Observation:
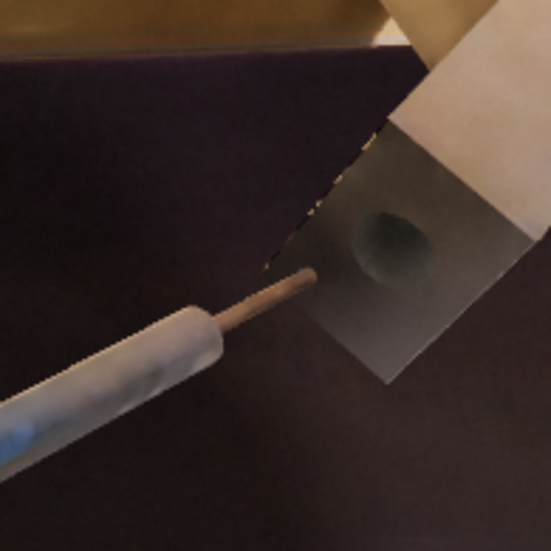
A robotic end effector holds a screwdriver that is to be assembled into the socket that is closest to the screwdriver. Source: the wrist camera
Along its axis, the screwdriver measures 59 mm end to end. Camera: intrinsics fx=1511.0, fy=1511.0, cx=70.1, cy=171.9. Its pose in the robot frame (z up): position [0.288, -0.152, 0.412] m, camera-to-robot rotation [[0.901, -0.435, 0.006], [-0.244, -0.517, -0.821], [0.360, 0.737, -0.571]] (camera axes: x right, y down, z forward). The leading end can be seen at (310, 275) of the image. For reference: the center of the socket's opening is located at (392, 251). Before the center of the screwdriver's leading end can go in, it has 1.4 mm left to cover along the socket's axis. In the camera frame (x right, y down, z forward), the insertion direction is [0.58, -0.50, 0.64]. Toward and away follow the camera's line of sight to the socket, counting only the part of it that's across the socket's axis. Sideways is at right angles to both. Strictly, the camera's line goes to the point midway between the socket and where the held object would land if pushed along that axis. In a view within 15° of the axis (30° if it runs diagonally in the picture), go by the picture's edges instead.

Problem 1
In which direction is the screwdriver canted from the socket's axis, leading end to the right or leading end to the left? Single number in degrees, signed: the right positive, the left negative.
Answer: 15
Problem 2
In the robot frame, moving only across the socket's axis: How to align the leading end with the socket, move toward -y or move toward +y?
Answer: +y
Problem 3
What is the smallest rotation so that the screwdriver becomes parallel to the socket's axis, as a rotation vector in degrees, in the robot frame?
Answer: [8, 12, 2]
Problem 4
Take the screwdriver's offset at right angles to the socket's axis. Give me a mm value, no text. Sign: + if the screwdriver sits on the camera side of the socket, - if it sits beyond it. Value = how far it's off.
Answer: -8
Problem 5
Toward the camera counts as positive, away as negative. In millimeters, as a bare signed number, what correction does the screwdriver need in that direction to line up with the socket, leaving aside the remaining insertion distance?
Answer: 8
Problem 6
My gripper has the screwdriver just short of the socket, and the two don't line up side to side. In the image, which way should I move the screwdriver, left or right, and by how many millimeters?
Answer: Right, 4 mm
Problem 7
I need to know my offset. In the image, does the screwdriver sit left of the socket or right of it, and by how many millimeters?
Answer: Left of it, 4 mm
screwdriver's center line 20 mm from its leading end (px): (154, 358)
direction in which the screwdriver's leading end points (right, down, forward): [0.75, -0.32, 0.58]
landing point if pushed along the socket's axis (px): (317, 267)
